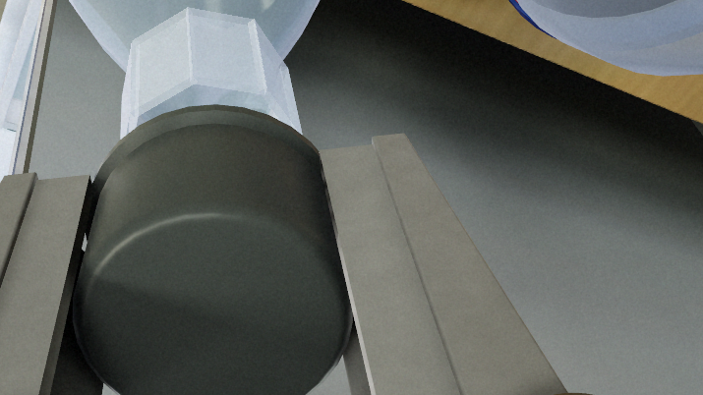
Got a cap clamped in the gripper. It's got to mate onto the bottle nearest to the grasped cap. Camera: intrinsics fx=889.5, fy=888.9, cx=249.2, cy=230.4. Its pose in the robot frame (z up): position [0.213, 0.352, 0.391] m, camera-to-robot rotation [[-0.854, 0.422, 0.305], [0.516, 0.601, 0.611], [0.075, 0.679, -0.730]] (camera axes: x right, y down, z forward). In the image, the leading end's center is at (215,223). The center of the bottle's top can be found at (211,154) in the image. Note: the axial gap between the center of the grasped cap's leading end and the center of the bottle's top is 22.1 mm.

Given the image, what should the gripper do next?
Swing the cap's rear end 3° right and 12° away from the camera, pivoting on its leading end. Shift the cap 4.2 mm away from the camera. Then guide it straight on.

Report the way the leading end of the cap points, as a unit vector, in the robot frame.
[0.06, 0.20, -0.98]

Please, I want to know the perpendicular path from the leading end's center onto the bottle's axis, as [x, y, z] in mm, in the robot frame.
[2.0, 3.7, 0.0]

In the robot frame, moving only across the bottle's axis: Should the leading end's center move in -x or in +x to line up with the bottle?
+x

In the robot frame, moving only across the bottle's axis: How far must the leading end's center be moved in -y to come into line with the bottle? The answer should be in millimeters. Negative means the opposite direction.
-3.7

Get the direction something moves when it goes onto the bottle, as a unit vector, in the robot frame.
[0.00, 0.00, -1.00]

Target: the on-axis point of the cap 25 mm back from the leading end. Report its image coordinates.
(213,326)

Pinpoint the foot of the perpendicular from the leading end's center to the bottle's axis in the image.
(217,243)

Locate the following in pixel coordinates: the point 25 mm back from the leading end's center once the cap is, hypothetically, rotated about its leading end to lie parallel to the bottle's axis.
(224,355)

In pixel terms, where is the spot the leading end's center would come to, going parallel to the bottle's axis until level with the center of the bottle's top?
(209,134)

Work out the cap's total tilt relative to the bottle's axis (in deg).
12°
